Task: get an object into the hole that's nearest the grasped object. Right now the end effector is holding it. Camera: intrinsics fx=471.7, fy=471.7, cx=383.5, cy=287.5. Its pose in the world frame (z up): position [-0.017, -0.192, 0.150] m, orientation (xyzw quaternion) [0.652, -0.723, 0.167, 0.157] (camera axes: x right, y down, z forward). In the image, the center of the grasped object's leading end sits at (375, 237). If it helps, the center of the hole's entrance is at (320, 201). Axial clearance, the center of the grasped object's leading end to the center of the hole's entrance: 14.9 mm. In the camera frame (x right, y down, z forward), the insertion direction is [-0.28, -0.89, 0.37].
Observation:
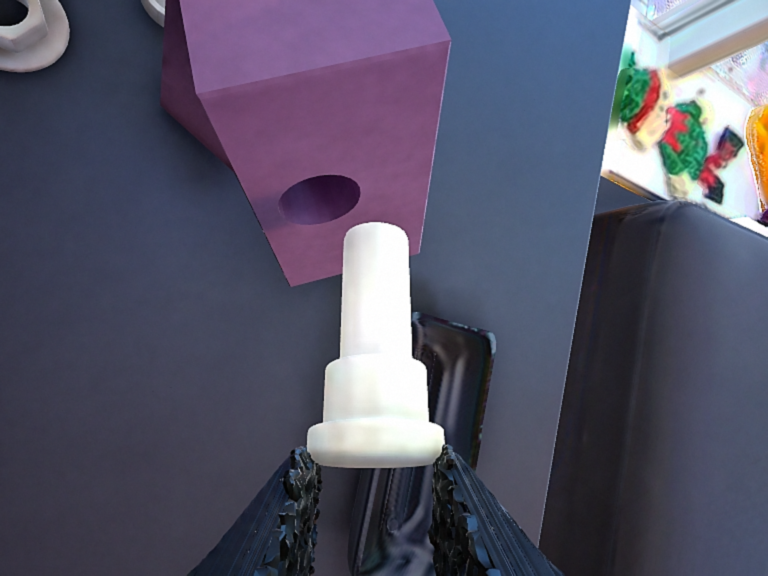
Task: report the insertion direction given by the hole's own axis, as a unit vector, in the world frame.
[0.91, 0.00, -0.42]
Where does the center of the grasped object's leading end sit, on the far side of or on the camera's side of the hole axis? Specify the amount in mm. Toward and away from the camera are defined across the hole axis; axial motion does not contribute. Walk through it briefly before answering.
Leading end at (375, 237), hole at (320, 201)
Gap along the axis ≈ 14.9 mm
Pushed straight in, it lands at (359, 186)
Its miss has a component of 3.1 px towards the camera
Scale that way ≈ 2.26 px/mm
Offset = 3.1 / 2.26 = 1.4 mm
Answer: camera's side, 1.4 mm
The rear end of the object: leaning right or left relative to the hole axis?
left
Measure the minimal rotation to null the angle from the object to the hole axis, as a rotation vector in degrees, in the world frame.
[6, 3, 14]
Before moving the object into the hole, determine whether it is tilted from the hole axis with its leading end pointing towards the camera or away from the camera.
away
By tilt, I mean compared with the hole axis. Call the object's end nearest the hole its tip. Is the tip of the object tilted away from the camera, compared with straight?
Yes
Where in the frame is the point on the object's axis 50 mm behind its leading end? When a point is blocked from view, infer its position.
(375, 459)
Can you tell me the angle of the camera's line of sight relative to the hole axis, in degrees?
57 degrees
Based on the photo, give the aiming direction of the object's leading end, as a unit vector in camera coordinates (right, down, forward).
[-0.01, -0.90, 0.43]
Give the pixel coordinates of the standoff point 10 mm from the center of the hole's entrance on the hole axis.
(329, 235)
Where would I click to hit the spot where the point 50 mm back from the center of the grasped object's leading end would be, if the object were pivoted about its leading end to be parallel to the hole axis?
(443, 450)
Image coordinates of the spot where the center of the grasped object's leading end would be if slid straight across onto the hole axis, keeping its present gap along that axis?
(334, 252)
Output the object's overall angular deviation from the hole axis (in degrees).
16 degrees
